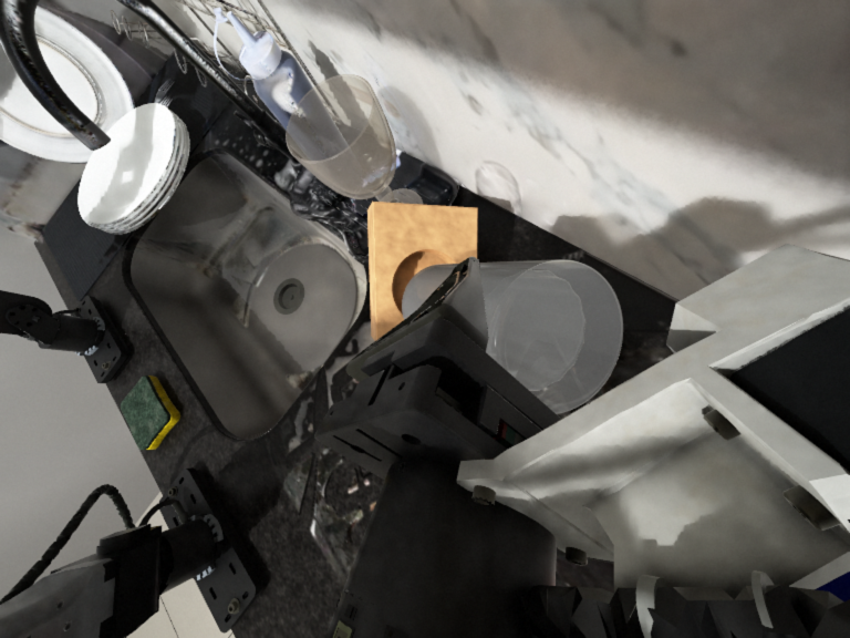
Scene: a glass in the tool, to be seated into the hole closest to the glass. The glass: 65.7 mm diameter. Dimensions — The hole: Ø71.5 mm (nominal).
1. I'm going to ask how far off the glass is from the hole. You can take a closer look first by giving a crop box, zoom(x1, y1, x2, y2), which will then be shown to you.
zoom(350, 170, 640, 460)
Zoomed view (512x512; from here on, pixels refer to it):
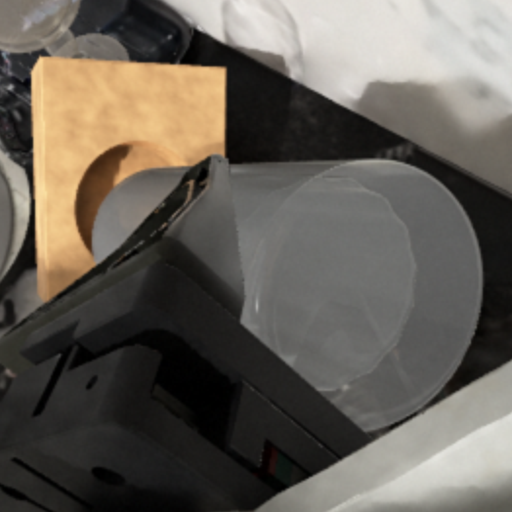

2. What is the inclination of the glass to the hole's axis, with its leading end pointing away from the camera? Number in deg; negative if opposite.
0

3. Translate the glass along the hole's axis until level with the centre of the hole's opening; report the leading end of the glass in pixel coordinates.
(134,233)

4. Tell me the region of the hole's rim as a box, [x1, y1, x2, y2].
[74, 141, 202, 275]

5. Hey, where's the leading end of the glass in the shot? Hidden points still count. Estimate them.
(161,239)

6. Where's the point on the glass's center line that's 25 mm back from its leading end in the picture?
(181,245)

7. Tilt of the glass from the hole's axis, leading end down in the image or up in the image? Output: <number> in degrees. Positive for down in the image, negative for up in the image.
-1

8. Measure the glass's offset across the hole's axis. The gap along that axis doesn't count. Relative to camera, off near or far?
Near

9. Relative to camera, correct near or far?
Far
